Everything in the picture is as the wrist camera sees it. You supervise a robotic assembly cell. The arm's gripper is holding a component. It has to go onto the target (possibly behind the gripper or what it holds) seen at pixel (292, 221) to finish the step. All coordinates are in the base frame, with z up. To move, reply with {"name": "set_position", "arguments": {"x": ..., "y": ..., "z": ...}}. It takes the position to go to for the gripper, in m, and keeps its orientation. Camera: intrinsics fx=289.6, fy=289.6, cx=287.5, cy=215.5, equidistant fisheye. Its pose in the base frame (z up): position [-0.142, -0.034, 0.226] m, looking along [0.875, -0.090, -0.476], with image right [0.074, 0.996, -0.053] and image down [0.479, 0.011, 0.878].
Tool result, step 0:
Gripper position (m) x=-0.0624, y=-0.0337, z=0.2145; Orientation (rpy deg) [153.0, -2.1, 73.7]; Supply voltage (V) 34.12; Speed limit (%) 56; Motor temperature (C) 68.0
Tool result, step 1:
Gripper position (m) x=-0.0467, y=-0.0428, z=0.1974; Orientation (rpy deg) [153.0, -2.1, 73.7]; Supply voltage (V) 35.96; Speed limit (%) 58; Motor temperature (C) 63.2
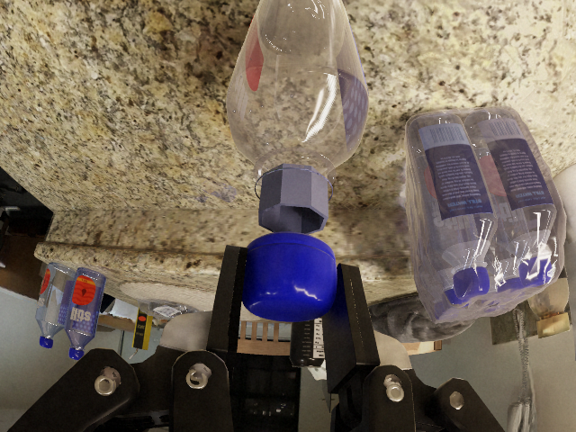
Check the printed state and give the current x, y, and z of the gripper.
x=-0.0467, y=-0.0428, z=0.1974
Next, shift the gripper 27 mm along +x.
{"name": "set_position", "arguments": {"x": -0.0197, "y": -0.0428, "z": 0.1974}}
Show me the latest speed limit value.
58%
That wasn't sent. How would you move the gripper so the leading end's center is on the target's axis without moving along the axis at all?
{"name": "set_position", "arguments": {"x": -0.0466, "y": -0.0425, "z": 0.1974}}
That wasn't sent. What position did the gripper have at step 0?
x=-0.0624, y=-0.0337, z=0.2145
